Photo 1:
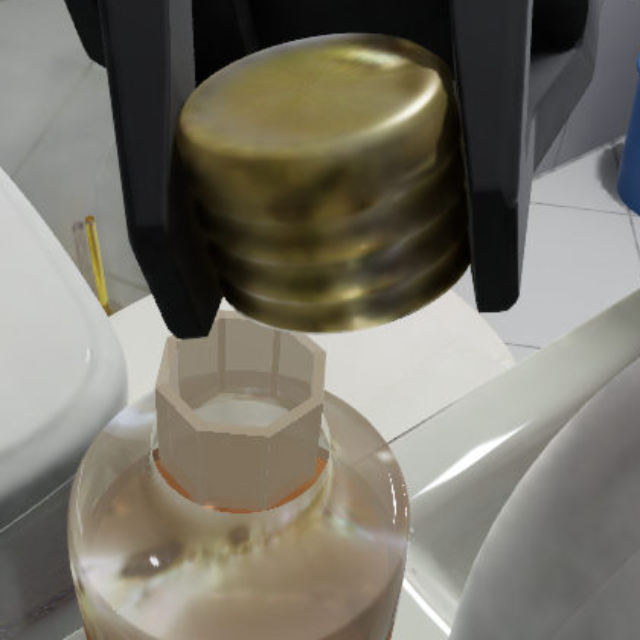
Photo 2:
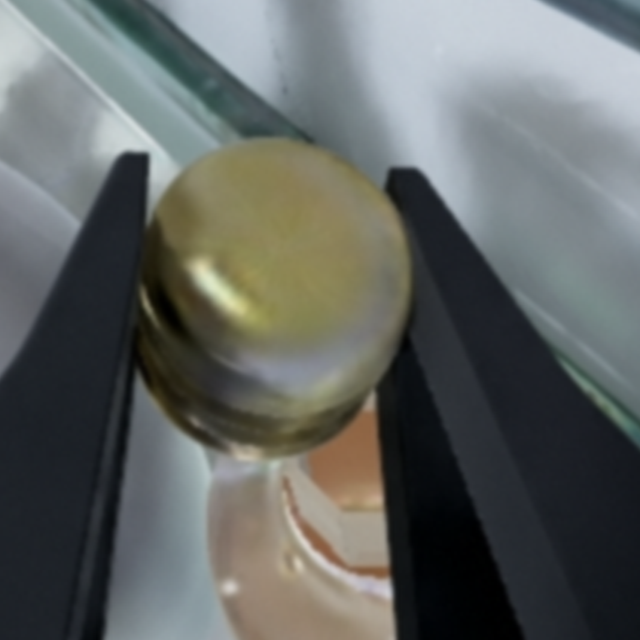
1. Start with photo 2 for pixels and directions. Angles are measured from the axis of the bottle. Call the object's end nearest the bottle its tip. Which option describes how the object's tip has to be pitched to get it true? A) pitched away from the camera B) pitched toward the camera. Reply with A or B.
B
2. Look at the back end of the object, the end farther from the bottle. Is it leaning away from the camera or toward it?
Toward it
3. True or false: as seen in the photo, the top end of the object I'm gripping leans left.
False
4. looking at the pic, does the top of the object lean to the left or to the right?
right
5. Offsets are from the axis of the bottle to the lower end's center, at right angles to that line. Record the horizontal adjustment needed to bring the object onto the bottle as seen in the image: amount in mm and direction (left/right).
9 mm right
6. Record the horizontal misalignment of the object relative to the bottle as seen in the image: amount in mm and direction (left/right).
9 mm left
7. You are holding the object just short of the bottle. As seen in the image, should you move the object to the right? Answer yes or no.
Yes
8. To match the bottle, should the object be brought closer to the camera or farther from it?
Closer
